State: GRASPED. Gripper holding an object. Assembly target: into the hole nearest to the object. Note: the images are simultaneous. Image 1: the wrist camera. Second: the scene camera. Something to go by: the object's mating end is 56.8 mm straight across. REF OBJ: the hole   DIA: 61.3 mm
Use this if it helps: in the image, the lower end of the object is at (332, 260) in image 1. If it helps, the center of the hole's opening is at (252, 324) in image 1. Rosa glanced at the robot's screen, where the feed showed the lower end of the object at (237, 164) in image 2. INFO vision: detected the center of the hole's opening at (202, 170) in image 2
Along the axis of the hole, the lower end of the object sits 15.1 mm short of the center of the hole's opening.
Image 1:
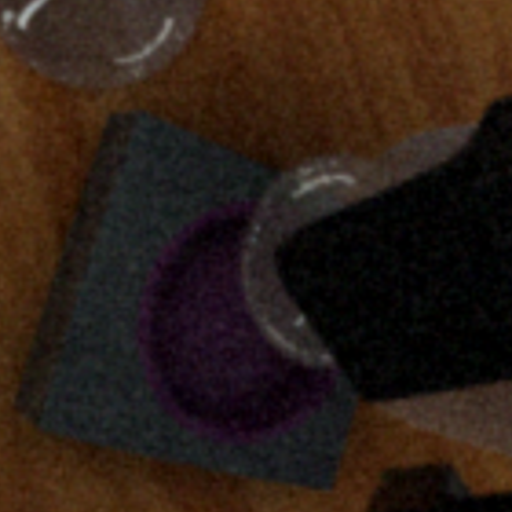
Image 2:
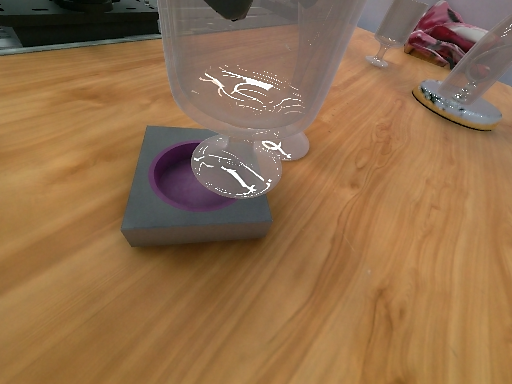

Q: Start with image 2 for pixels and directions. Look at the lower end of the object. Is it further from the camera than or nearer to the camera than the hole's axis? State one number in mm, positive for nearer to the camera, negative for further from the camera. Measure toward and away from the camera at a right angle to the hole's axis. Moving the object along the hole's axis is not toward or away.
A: 6.3
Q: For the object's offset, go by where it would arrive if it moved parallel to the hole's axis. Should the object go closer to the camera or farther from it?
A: Farther
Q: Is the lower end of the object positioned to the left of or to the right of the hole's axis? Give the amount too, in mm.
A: 23.0 mm right
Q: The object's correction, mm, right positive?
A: -23.0 mm
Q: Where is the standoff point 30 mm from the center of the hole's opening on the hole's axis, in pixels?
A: (201, 135)
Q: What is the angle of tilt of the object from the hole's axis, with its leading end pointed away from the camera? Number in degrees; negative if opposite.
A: -0.7
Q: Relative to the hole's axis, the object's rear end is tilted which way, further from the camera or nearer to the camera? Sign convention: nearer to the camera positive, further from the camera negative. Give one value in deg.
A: -0.7
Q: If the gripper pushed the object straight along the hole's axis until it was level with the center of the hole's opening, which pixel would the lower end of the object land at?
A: (235, 180)
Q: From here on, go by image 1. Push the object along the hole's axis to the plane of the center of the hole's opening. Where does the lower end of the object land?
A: (300, 256)
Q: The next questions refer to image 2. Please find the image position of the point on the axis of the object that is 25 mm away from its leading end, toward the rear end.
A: (242, 131)
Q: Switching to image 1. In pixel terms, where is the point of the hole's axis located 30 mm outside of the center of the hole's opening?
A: (316, 341)
